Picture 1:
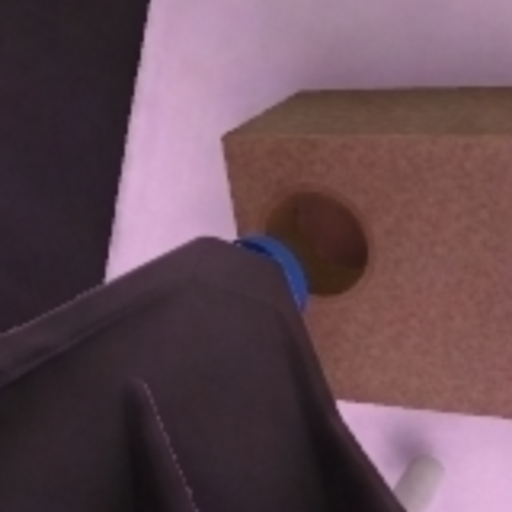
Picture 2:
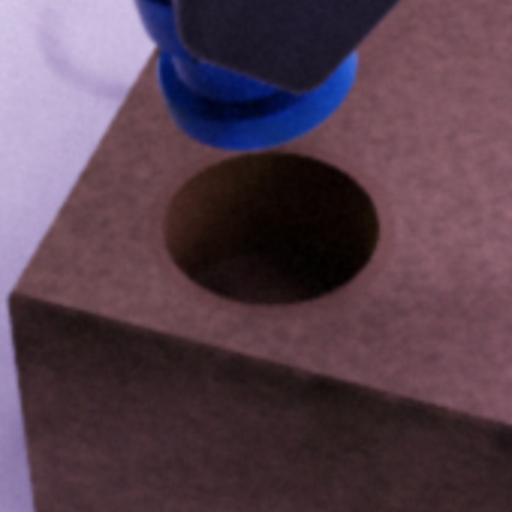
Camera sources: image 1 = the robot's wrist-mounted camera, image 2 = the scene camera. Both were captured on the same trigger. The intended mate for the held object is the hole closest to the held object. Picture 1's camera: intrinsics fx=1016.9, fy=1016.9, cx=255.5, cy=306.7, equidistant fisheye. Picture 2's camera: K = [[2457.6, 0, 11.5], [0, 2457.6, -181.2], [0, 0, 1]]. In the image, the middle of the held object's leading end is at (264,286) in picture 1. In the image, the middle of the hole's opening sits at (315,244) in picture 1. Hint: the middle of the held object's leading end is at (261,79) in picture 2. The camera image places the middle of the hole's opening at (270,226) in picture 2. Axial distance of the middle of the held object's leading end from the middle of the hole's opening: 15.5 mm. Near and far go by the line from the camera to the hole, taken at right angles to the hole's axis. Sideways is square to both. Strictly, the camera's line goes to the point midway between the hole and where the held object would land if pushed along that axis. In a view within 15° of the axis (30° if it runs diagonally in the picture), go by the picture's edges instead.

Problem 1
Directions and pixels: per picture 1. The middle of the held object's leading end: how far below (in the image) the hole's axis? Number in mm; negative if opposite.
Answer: -0.4

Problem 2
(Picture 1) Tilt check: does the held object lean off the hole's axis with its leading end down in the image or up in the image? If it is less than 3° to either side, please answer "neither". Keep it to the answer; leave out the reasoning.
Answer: Down

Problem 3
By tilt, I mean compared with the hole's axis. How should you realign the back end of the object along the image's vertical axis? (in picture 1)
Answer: Tilt it down

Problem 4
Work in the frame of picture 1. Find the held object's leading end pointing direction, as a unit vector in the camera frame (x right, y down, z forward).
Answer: [0.60, -0.24, 0.76]

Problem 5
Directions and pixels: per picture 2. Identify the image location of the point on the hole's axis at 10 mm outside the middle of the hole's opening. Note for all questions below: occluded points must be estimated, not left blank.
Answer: (266,130)

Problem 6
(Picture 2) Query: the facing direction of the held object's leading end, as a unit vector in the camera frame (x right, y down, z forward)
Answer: [0.31, 0.74, 0.60]

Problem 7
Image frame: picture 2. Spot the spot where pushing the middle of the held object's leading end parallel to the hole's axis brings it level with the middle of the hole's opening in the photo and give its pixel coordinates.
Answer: (268,230)

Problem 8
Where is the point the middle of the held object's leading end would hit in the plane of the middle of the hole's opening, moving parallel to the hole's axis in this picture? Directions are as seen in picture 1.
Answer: (311,244)
